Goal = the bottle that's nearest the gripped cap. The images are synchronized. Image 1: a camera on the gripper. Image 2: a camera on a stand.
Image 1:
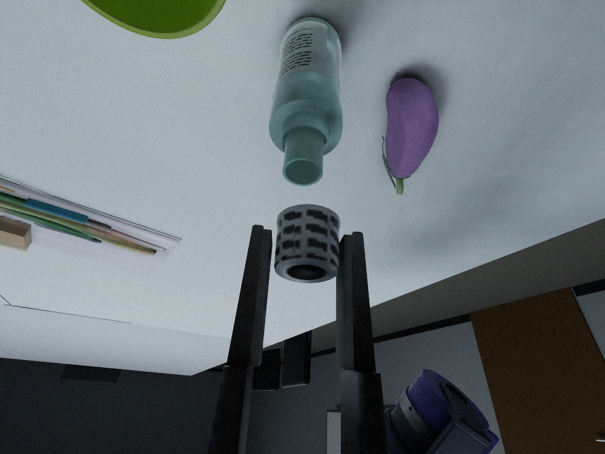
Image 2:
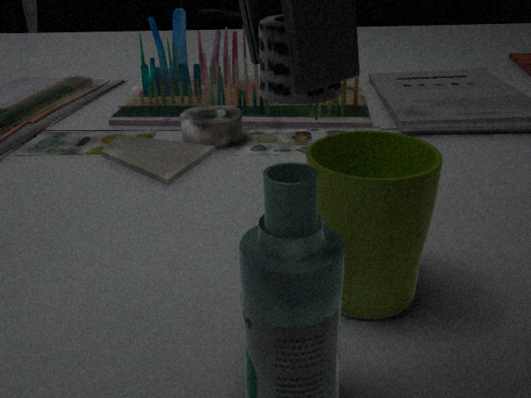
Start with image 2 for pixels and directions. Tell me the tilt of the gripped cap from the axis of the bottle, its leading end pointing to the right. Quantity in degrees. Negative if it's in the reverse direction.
+1

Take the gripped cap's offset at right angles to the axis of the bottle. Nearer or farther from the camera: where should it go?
farther

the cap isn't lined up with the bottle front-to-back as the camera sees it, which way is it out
forward, toward the camera
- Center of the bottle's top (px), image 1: (302, 172)
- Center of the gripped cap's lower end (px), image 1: (308, 222)
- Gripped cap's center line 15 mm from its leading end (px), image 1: (307, 253)
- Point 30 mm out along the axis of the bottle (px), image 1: (299, 223)
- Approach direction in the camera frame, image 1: [0.05, -0.84, 0.54]
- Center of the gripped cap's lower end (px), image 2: (300, 91)
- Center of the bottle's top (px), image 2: (290, 172)
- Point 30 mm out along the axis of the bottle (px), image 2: (290, 91)
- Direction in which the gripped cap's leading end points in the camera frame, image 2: [0.04, 0.89, 0.46]
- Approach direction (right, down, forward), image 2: [0.03, 0.89, 0.45]
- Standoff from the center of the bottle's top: 30.4 mm
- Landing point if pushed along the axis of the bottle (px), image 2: (300, 176)
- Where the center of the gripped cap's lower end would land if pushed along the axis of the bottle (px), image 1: (310, 170)
